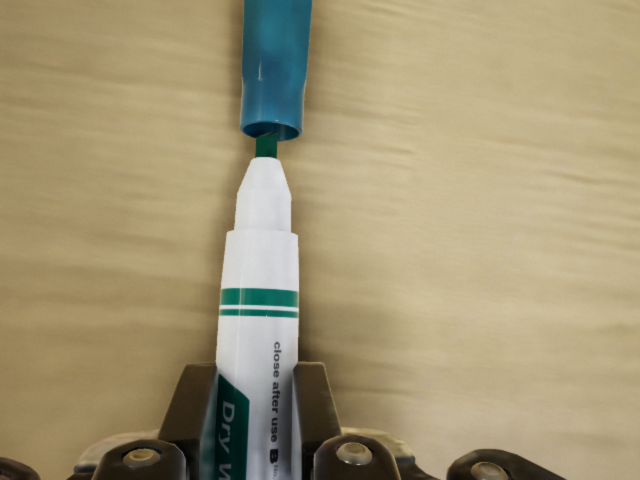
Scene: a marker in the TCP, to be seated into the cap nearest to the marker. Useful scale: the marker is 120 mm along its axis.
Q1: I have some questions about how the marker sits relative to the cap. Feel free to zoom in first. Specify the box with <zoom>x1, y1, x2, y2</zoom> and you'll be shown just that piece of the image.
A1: <zoom>160, 70, 340, 250</zoom>
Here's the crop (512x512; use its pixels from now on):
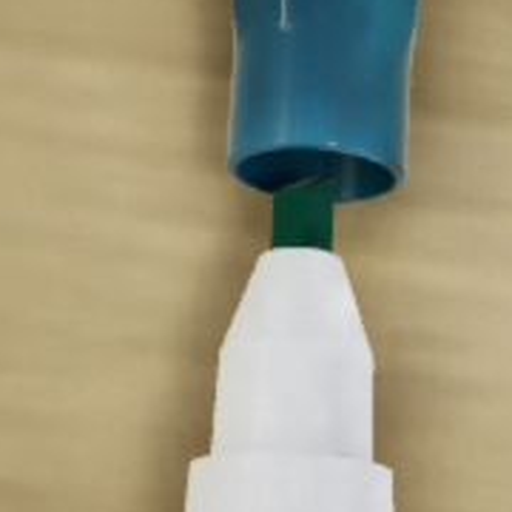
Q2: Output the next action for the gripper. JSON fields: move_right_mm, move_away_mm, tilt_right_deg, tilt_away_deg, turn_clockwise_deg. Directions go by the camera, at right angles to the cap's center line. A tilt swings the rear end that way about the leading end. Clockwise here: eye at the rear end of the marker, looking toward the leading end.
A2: {"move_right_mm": 0.4, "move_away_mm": 1.8, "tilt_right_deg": -1, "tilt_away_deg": 0, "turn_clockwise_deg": 0}
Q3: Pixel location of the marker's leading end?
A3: [311, 170]
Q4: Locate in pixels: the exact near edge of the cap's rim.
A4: [317, 148]
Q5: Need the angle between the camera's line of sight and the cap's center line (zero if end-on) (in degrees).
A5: 71.2
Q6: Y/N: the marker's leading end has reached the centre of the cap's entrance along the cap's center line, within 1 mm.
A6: yes
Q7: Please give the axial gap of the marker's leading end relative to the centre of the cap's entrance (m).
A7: 0.0002
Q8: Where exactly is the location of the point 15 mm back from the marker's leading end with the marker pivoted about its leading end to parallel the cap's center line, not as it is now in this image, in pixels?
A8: [301, 352]
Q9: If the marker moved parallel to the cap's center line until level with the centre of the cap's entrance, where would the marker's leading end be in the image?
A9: [311, 168]
